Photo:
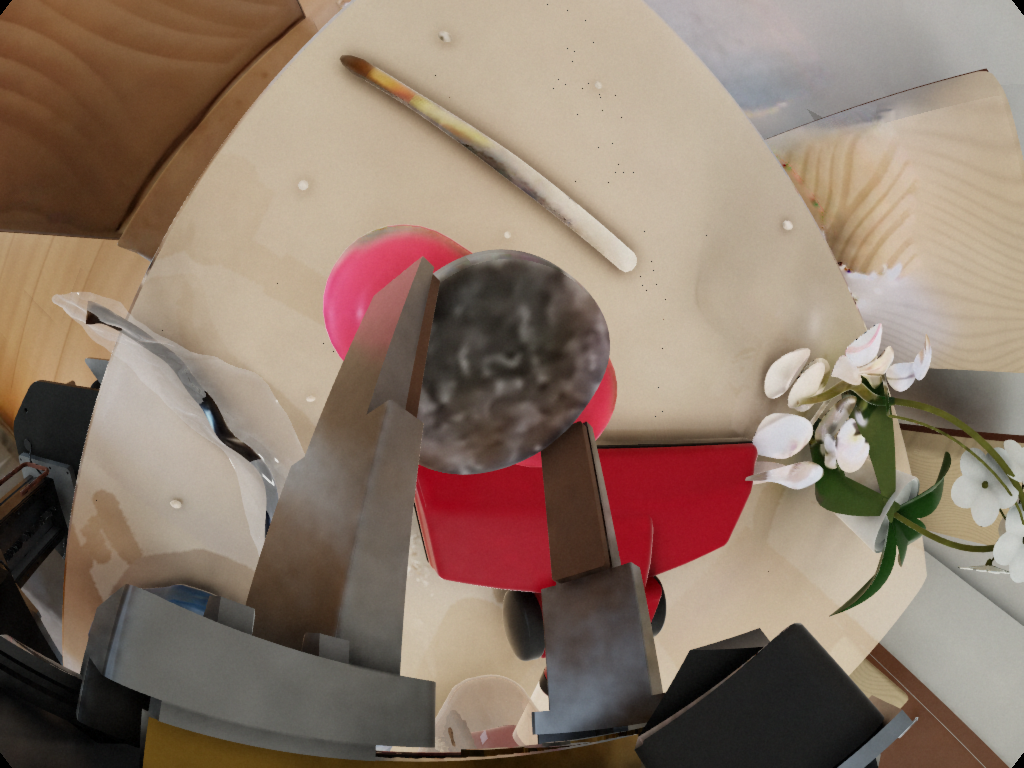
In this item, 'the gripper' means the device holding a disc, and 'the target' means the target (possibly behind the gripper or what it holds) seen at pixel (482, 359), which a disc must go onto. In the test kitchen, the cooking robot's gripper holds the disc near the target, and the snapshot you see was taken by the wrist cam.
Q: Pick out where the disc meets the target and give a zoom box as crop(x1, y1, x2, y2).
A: crop(170, 160, 700, 690)
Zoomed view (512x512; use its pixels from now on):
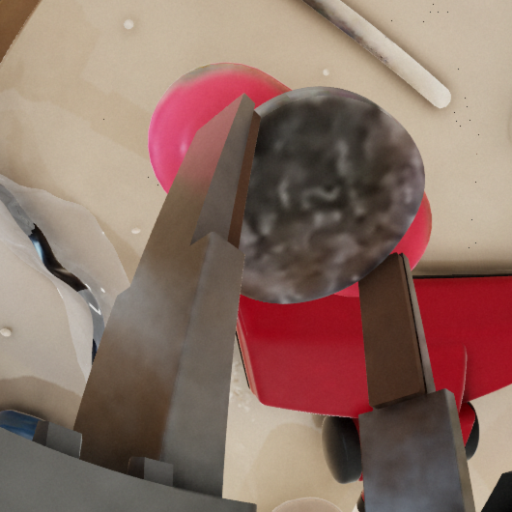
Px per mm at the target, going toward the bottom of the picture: 3.2
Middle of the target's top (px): (301, 192)
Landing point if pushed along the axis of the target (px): (303, 192)
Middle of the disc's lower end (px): (309, 201)
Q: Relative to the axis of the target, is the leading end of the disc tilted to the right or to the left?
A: Left
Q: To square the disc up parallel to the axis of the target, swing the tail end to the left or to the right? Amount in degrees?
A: Left, 5 degrees
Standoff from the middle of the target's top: 10.9 mm
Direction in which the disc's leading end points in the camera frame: [-0.31, -0.51, 0.80]
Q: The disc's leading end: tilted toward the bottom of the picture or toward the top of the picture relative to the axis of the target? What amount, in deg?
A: Up, 14 degrees
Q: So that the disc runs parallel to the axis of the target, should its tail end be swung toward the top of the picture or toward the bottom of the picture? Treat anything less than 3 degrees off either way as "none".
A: Up
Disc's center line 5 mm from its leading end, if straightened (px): (313, 206)
